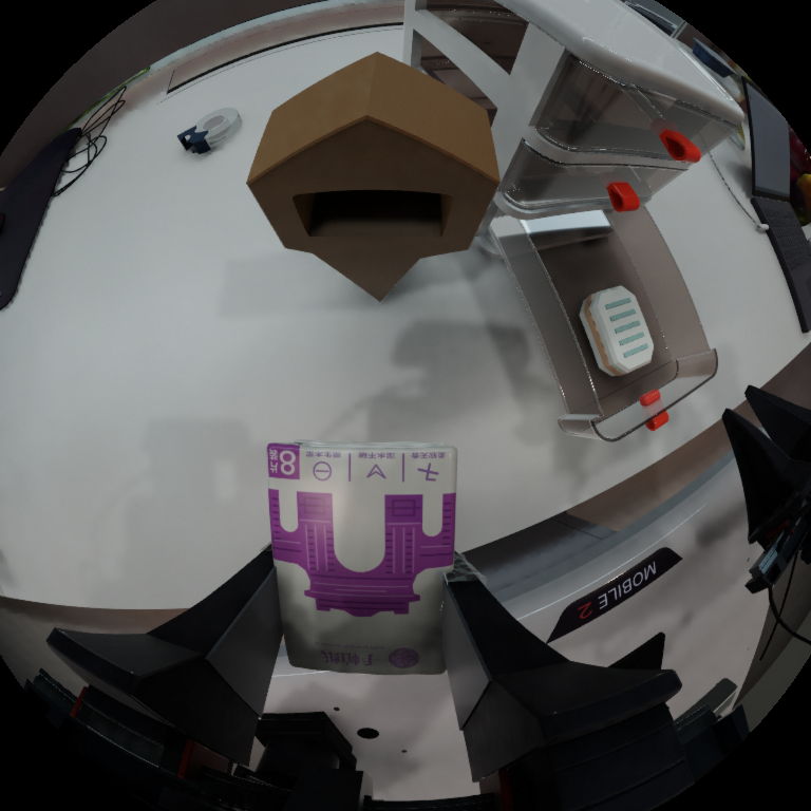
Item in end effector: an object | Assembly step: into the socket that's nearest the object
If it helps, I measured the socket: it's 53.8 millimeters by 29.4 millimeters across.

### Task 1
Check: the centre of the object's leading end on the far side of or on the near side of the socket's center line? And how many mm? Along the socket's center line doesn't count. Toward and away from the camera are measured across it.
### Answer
2.9 mm to the near side
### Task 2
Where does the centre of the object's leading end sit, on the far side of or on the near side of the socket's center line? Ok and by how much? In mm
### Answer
2.9 mm to the near side
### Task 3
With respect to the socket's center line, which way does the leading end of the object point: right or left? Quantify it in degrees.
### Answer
1 degree left
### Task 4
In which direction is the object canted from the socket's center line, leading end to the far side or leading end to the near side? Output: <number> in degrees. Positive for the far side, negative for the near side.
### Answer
1
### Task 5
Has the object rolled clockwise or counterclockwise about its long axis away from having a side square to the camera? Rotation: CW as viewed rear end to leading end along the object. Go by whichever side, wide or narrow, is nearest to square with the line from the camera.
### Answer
counterclockwise
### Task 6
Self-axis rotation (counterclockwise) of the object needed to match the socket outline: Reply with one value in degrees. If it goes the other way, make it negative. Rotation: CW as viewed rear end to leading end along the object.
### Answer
-1
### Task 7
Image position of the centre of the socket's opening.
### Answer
[373, 214]
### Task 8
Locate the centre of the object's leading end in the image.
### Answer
[363, 441]
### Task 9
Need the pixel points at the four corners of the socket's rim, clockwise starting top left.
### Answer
[289, 194], [455, 193], [442, 238], [308, 237]
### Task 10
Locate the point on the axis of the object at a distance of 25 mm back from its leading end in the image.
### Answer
[364, 522]
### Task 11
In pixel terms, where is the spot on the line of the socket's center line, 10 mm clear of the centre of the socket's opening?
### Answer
[371, 237]
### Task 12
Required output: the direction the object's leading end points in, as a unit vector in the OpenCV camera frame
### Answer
[0.00, -1.00, 0.06]
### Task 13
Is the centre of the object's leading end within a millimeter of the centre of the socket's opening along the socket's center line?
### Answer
no
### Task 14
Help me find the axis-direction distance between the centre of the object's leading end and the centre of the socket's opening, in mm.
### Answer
78.7
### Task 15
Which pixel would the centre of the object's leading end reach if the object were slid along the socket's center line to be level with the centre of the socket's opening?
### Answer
[373, 210]
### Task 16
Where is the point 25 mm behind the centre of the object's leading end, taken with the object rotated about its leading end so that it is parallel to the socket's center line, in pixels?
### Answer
[363, 522]
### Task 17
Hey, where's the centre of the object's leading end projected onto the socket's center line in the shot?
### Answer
[363, 441]
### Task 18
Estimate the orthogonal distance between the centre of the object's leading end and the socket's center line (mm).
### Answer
2.9
